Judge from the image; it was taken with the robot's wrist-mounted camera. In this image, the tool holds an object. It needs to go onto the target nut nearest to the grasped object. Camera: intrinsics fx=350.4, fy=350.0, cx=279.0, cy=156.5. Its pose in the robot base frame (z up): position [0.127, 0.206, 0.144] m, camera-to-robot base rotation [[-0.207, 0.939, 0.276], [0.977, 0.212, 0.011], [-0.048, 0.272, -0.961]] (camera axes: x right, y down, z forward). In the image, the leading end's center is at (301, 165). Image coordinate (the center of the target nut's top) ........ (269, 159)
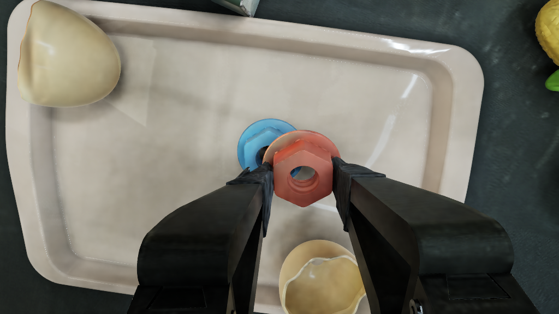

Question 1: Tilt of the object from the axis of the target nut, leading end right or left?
left
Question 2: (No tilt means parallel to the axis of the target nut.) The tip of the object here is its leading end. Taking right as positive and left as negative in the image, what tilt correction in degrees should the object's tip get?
4°
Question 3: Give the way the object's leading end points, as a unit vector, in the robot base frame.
[-0.16, -0.08, -0.98]
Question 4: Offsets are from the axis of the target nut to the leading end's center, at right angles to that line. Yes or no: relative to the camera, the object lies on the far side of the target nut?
No
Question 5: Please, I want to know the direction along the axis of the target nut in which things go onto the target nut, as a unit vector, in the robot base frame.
[0.00, 0.00, -1.00]
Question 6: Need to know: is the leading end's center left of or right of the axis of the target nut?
right
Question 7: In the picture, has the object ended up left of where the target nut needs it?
No
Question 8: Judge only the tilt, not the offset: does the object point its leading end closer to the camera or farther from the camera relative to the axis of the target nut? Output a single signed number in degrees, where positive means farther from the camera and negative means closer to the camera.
-10
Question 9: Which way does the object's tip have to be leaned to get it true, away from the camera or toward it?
Away
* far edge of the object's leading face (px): (296, 198)
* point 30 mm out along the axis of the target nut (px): (263, 180)
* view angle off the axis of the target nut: 17°
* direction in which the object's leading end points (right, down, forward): [0.00, -0.43, 0.90]
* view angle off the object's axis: 27°
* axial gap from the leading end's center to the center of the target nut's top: 0.0103 m
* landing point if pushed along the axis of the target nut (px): (301, 159)
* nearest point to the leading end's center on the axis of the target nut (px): (267, 165)
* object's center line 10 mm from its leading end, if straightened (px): (301, 172)
